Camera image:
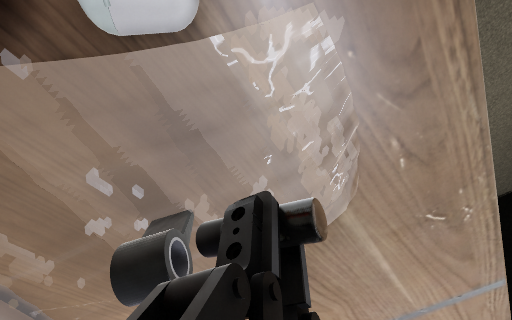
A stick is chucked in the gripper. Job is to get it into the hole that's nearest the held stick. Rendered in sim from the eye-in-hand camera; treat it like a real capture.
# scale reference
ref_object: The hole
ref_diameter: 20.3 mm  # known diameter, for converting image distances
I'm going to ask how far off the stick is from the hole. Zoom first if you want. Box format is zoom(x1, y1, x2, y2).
zoom(150, 80, 390, 320)
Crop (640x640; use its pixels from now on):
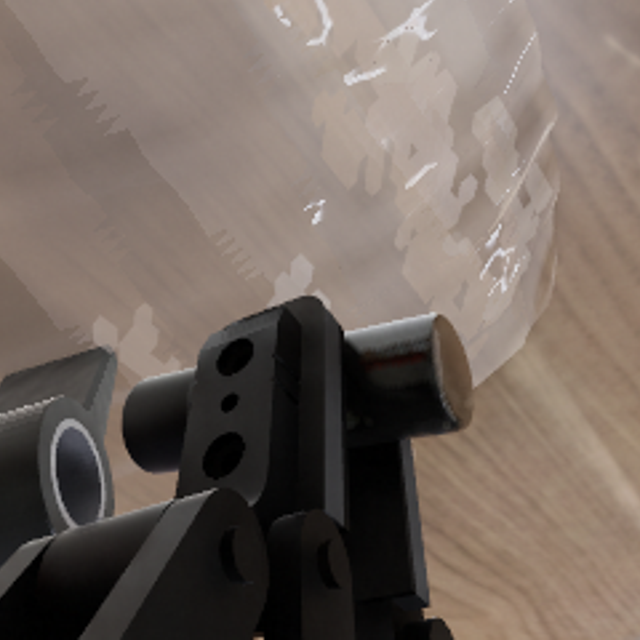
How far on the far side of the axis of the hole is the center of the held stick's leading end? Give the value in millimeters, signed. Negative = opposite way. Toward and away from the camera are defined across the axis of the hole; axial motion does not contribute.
-9
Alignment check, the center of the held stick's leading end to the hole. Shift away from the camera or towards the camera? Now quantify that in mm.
9 mm away
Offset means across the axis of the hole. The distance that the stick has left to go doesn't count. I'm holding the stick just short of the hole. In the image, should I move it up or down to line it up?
down
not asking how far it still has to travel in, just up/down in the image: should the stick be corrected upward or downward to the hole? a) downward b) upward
a
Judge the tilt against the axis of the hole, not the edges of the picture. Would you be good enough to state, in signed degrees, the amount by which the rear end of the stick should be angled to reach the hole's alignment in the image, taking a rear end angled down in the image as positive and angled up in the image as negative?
-5°
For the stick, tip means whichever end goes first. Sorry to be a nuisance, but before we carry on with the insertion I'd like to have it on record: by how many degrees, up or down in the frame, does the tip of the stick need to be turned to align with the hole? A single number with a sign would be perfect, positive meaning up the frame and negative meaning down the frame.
-5°
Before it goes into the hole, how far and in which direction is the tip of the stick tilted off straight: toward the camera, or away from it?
22° away from the camera
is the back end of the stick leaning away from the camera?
no
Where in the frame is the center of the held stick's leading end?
[151, 425]
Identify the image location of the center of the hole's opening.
[79, 476]
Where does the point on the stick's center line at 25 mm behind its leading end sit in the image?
[258, 406]
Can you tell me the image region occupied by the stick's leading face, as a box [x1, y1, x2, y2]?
[118, 378, 181, 474]
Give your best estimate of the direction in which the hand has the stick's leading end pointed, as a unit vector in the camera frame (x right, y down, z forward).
[-0.84, 0.28, 0.46]
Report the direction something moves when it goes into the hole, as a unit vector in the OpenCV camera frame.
[-0.95, 0.30, 0.08]
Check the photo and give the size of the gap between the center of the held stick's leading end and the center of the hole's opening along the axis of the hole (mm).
20
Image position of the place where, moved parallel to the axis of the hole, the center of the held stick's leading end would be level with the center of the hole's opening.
[55, 454]
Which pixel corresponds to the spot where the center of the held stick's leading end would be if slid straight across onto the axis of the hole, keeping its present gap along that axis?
[171, 449]
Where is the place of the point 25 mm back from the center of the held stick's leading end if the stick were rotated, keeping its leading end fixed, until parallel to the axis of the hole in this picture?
[274, 389]
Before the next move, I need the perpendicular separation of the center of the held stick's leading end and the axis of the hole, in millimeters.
10
